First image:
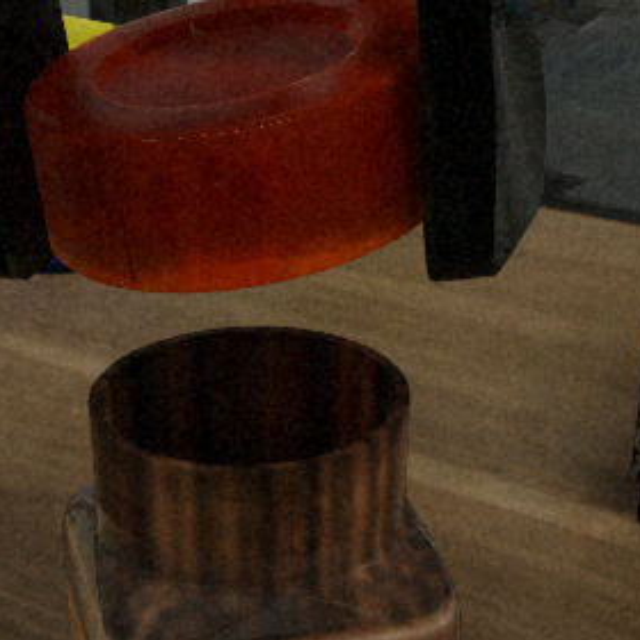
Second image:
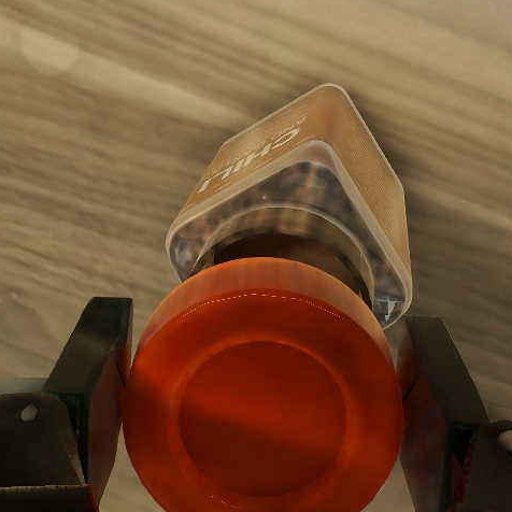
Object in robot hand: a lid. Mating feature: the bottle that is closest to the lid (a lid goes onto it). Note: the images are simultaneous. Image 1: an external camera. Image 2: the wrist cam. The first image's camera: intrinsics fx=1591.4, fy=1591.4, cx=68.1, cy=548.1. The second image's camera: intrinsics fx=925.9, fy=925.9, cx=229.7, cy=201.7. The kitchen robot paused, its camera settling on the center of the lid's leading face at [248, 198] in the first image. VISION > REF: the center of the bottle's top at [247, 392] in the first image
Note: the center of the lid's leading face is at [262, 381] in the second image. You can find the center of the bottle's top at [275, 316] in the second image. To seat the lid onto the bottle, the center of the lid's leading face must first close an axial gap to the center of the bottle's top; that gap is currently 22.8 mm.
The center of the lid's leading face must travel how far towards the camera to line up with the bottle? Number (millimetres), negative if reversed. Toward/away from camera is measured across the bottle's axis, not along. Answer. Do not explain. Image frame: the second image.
+1.7

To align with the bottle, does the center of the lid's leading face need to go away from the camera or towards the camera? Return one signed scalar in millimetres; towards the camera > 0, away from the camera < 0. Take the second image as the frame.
+1.7

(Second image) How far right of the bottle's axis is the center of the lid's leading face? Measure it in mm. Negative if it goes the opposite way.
+0.4

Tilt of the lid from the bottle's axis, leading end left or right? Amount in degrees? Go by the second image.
5° left

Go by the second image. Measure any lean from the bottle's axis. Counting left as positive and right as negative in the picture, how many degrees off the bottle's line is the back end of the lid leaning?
-5°

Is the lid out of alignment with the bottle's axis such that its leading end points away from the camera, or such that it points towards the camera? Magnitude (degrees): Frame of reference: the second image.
6° away
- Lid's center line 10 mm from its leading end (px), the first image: [234, 111]
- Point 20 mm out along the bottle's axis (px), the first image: [244, 228]
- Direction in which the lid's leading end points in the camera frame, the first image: [0.21, 0.81, 0.55]
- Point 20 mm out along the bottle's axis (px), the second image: [264, 364]
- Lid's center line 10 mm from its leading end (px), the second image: [262, 407]
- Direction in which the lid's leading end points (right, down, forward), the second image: [0.04, -0.22, 0.97]
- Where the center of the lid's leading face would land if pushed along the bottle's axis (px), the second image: [276, 325]
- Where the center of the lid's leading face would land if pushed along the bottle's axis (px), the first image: [251, 385]
